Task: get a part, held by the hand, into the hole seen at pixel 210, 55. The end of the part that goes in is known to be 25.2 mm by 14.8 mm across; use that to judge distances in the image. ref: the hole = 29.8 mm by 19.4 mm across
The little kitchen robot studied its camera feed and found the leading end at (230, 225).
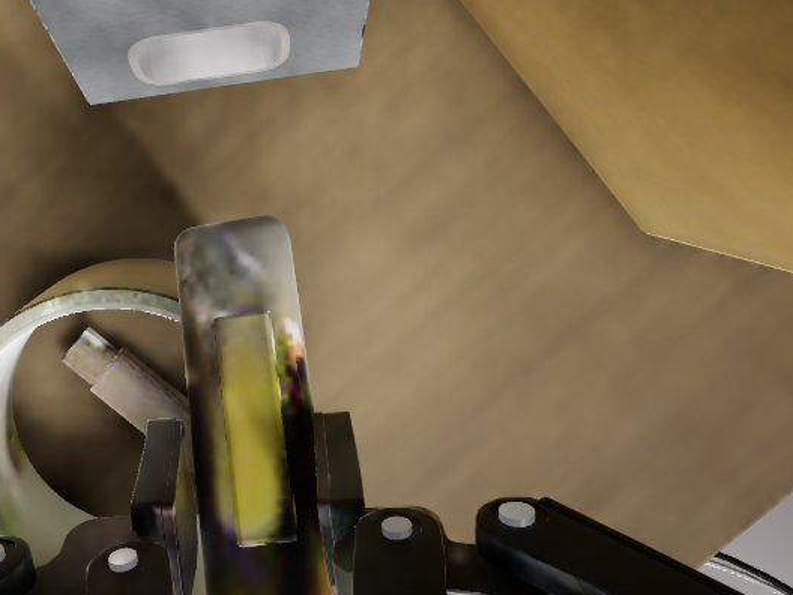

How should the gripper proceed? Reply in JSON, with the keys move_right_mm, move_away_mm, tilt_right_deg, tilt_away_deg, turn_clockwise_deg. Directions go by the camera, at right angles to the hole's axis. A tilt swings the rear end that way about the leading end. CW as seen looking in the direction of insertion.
{"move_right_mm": 0.5, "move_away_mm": -20.3, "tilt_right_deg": 1, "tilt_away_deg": 5, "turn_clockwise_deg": 7}
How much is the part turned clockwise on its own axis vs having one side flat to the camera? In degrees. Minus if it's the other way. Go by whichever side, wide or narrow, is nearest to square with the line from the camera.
-9
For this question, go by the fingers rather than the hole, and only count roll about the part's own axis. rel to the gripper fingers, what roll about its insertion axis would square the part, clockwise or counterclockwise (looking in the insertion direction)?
clockwise
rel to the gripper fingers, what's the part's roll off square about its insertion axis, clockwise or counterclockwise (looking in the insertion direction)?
counterclockwise
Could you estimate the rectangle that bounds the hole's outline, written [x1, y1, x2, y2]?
[136, 25, 281, 81]
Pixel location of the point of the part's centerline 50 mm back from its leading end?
(256, 455)
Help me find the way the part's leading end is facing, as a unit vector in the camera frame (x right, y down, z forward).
[-0.11, -0.94, 0.32]
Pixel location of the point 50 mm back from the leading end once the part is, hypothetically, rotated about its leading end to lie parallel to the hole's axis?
(259, 455)
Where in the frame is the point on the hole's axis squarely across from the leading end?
(228, 197)
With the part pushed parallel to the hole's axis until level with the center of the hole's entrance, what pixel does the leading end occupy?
(213, 97)
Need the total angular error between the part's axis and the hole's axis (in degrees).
5°
